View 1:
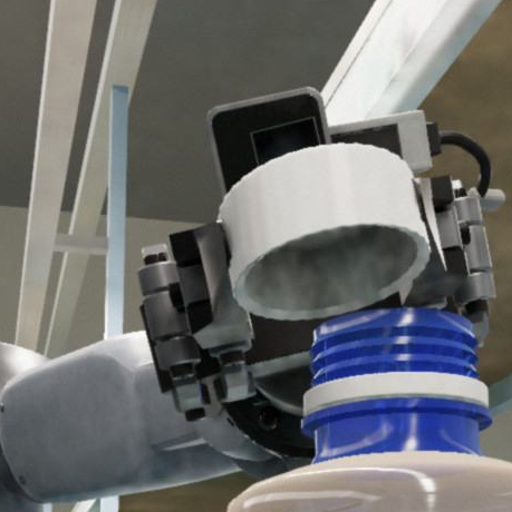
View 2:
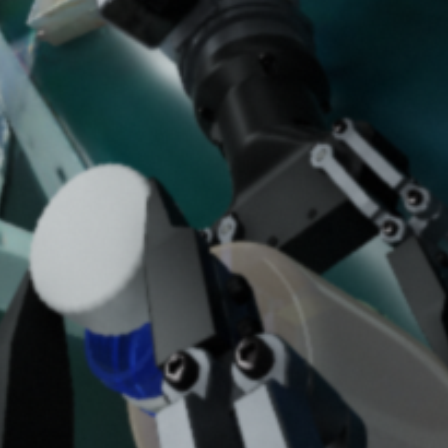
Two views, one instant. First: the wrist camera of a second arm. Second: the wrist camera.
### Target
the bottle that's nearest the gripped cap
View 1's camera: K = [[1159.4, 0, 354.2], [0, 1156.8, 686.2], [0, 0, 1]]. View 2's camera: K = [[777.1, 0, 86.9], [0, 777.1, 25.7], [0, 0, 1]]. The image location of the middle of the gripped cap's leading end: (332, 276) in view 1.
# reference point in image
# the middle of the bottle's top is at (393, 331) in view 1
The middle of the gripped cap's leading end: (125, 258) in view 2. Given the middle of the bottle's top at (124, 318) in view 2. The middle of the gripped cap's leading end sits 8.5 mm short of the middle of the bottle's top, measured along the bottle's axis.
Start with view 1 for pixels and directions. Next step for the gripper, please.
Tilt the gripped cap's rear end 10.9 degrees right and 5.8 degrees closer to the camera, pivoting on its leading end. Move the gripped cap 11.0 mm right and 6.6 mm farther from the camera. Then guide it straight on.
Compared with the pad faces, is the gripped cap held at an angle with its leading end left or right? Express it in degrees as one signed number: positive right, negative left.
0.0
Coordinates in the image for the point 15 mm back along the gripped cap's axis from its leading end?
(315, 199)
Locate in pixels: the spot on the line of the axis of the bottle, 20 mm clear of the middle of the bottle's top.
(390, 224)
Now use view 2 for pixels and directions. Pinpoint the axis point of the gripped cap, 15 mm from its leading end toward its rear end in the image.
(87, 233)
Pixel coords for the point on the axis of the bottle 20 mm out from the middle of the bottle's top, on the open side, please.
(61, 289)
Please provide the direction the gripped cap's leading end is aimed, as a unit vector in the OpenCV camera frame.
[0.61, 0.56, 0.57]
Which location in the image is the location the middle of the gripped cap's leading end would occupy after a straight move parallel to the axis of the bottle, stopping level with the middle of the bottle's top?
(150, 271)
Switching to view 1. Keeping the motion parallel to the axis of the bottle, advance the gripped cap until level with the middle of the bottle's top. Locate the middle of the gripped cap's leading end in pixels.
(333, 322)
